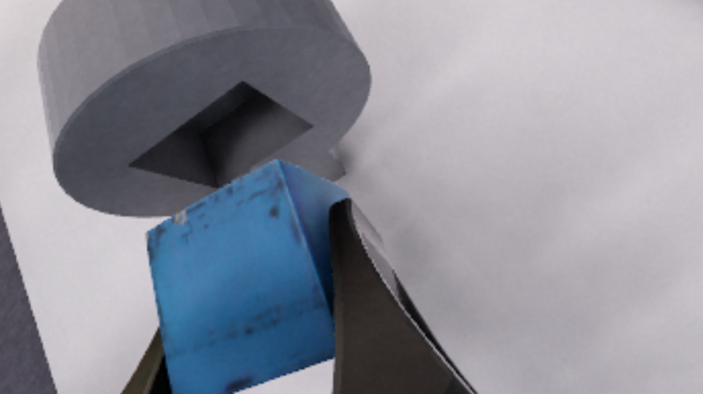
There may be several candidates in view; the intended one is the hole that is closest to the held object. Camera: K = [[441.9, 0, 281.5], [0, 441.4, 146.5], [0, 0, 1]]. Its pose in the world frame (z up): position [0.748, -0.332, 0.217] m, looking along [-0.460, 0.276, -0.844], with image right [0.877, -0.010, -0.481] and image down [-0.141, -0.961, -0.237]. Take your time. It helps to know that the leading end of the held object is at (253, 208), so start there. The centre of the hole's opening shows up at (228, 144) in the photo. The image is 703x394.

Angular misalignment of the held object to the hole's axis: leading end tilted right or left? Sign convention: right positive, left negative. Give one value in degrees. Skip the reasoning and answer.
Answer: 4

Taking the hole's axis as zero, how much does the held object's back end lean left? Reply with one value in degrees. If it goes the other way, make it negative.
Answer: 4

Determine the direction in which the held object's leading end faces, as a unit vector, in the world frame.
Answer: [-0.34, 0.94, -0.02]

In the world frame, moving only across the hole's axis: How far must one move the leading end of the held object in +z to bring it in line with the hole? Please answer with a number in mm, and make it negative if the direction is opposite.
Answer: -7.0

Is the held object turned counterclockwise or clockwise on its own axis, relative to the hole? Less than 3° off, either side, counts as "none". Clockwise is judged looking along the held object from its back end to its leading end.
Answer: none

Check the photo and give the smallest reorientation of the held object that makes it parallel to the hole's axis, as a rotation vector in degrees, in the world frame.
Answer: [1, 1, 4]

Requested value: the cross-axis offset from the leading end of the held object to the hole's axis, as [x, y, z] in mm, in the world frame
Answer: [-3.7, -1.6, -7.0]

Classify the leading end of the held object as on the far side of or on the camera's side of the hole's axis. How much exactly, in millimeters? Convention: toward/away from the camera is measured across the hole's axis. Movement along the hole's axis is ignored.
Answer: Camera's side, 8.1 mm

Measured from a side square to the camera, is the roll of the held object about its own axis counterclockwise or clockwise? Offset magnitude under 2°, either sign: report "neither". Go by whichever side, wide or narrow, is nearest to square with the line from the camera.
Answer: Counterclockwise

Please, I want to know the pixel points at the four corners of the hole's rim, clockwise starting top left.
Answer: (126, 165), (242, 80), (314, 126), (218, 188)

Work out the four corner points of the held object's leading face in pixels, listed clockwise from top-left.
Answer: (142, 231), (277, 155), (348, 188), (237, 243)

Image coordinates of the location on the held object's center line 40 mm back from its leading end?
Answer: (290, 334)

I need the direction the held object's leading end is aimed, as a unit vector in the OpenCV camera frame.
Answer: [-0.30, -0.85, 0.44]

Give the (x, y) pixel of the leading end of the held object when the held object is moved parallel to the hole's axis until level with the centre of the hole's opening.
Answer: (225, 133)
